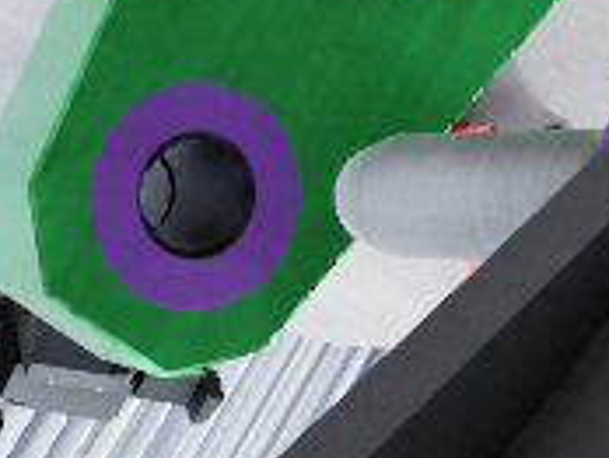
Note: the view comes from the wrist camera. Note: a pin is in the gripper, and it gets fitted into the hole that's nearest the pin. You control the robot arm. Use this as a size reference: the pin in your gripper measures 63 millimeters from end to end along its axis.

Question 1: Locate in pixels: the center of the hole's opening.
(197, 195)

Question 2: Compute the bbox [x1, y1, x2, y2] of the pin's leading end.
[327, 145, 409, 246]

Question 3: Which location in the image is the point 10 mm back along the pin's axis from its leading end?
(463, 197)

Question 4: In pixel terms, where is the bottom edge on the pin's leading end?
(368, 246)

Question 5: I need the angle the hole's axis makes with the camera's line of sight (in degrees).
21.9

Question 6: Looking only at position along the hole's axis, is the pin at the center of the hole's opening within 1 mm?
no

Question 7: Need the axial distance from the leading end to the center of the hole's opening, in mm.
29.0

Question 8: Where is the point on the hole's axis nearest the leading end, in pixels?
(362, 199)

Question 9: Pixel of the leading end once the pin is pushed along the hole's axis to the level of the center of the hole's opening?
(203, 191)

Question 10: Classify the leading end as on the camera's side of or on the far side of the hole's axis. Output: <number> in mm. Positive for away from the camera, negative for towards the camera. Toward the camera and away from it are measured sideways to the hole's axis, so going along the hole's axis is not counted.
+0.5

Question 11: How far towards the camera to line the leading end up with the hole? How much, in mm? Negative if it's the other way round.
+0.5

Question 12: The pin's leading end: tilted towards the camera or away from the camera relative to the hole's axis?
towards

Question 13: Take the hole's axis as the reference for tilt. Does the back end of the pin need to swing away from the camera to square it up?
No

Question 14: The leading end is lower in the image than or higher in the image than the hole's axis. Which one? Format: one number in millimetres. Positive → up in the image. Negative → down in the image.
+0.3
